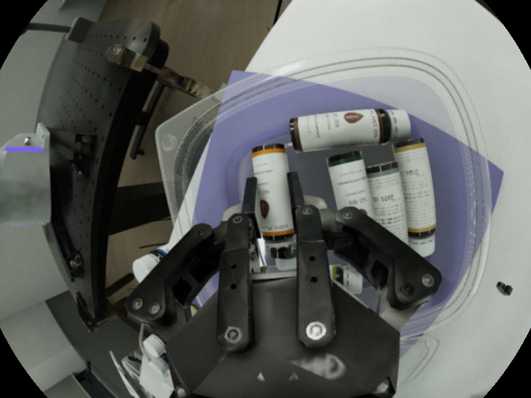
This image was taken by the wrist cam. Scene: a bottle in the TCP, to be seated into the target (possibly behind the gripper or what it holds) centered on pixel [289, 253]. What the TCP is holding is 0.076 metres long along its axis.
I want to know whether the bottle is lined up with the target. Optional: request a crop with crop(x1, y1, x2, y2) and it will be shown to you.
crop(220, 130, 360, 270)
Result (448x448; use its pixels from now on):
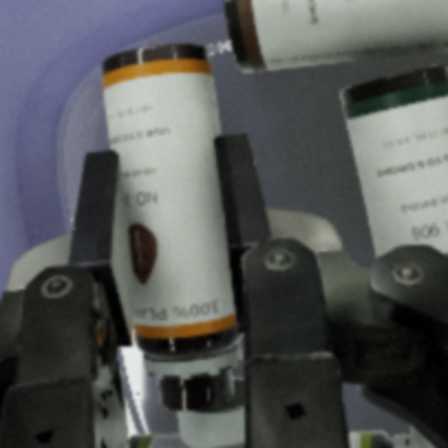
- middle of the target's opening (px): [222, 393]
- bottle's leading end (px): [197, 399]
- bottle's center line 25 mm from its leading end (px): [184, 289]
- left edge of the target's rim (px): [183, 398]
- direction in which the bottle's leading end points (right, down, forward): [0.13, 0.99, 0.03]
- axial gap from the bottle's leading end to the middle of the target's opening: 1 mm
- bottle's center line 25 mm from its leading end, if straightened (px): [185, 290]
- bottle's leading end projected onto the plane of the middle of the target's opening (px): [197, 404]
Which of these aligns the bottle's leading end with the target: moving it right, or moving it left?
right
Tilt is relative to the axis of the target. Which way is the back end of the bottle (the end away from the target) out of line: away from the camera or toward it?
Away from the camera
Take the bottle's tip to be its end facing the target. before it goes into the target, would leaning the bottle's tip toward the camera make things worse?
yes
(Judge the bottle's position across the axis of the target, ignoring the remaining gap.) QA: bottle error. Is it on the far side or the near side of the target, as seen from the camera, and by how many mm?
Near side, 5 mm
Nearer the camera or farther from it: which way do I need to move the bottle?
Farther from it.
